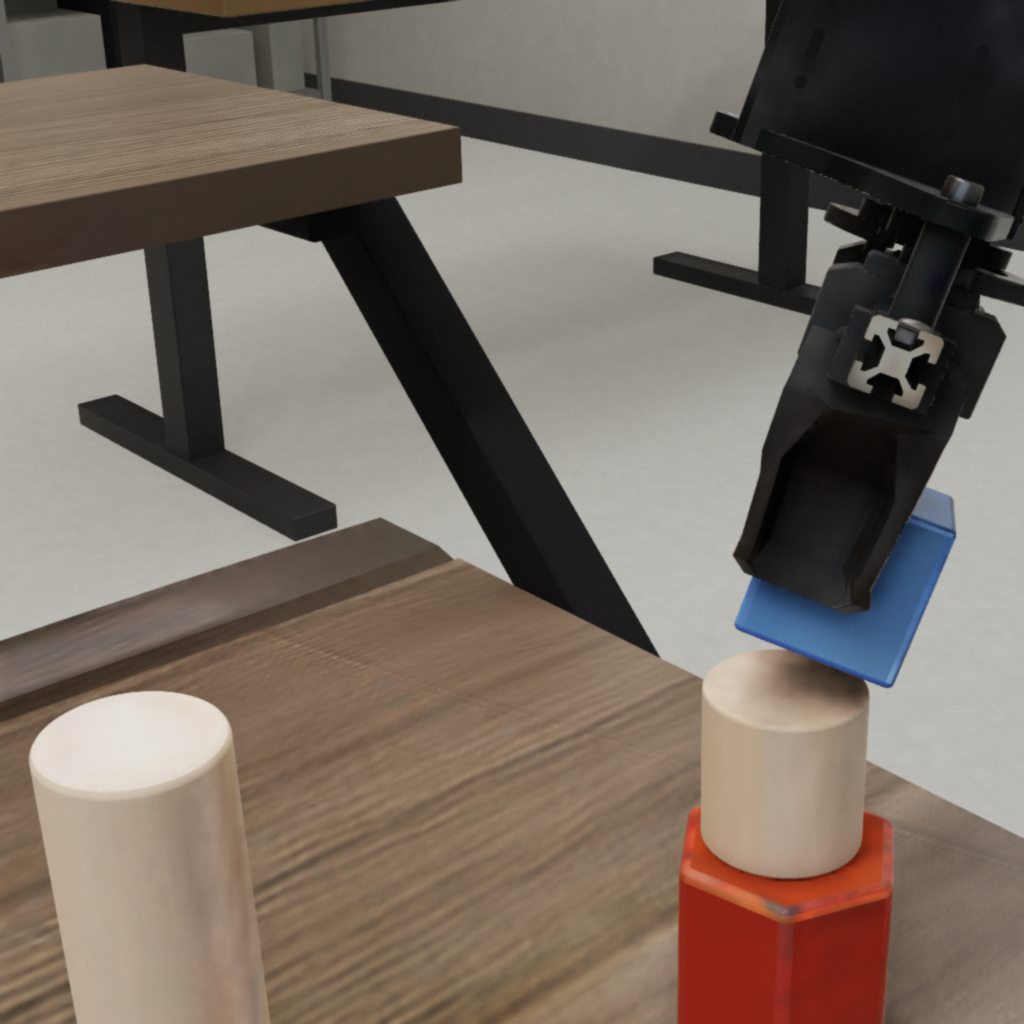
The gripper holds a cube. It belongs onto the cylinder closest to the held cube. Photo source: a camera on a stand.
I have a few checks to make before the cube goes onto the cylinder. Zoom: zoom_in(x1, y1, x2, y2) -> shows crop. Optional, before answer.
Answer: zoom_in(594, 480, 1024, 910)
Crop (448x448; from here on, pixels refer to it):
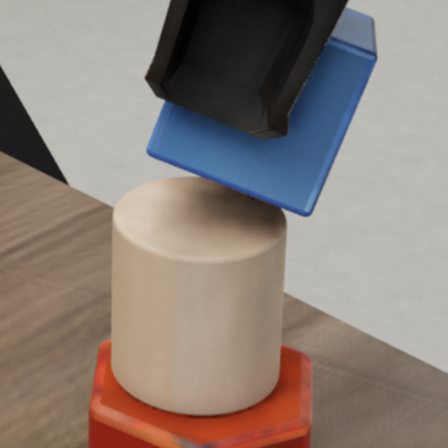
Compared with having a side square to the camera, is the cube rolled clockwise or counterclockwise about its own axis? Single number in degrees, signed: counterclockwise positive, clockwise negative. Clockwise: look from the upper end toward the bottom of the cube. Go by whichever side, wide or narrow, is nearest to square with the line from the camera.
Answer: 3
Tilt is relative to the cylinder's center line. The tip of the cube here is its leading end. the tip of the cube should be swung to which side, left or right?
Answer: right
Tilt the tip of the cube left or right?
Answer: Right
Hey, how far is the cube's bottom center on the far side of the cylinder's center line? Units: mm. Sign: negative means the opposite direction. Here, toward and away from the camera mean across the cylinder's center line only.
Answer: 3.9
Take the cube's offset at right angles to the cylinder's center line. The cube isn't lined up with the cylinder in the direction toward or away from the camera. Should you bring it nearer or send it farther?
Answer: Nearer
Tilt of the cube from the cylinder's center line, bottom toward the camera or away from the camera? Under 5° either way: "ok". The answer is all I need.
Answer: toward
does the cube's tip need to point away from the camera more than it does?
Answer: yes
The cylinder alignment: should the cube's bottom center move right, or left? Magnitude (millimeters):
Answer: left, 5.0 mm
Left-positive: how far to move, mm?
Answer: 5.0 mm
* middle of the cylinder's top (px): (199, 215)
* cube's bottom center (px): (231, 162)
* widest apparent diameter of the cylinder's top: 174 px
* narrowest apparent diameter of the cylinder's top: 83 px
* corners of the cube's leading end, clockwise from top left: (161, 109), (313, 168), (310, 221), (143, 155)
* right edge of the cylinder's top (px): (288, 220)
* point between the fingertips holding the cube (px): (222, 82)
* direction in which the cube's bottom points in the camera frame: [-0.31, 0.91, 0.28]
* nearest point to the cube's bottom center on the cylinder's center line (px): (201, 171)
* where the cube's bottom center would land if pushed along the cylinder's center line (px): (229, 205)
